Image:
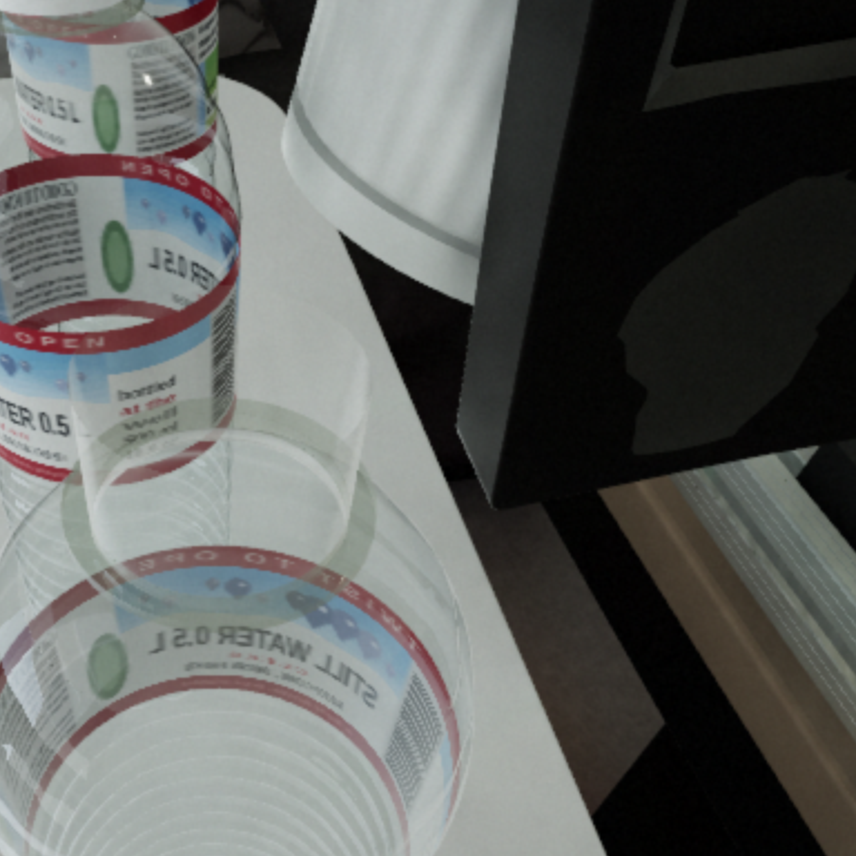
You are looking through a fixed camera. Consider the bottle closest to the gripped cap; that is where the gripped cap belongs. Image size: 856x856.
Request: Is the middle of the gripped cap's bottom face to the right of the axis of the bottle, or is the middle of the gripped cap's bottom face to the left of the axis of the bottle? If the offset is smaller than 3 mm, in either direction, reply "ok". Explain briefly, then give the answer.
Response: Lower end at (499, 199), bottle at (219, 497)
Gap along the axis ≈ 29.3 mm
Pushed straight on, it lands at (410, 533)
Its miss has a component of 193.6 px to the right
Scale that way ≈ 10.9 px/mm
Offset = 193.6 / 10.9 = 17.8 mm
So: right
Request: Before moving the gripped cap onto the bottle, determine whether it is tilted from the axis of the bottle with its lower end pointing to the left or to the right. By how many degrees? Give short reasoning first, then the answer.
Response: Lower end at (499, 199)
10 mm back along its center line: (589, 5)
If it were straight, that would be at (552, 2)
The difference has a component of 38.6 px to the right
At about 19.38 px/mm, that's 38.6 / 19.38 = 2.0 mm
Its top leans asin(2.0 / 10) = 12° that way, so its lower end points to the left
So: left, 12 deg
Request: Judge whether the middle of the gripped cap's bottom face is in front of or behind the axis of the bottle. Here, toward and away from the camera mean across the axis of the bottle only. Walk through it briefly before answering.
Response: Lower end at (499, 199), bottle at (219, 497)
Gap along the axis ≈ 29.3 mm
Pushed straight on, it lands at (410, 533)
Its miss has a component of 14.0 px toward the viewer
Scale that way ≈ 7.82 px/mm
Offset = 14.0 / 7.82 = 1.8 mm
So: in front
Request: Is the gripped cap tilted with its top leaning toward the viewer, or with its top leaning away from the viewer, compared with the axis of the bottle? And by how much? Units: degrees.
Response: away, 4 deg
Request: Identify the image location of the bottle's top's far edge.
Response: (241, 395)
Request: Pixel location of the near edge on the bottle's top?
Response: (192, 622)
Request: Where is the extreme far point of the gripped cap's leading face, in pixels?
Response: (489, 111)
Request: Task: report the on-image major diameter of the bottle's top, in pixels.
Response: 319 px
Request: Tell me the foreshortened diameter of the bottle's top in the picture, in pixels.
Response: 227 px
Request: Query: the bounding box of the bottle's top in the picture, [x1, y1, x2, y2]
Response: [60, 394, 379, 622]
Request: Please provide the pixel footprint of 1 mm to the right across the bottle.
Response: 10.7
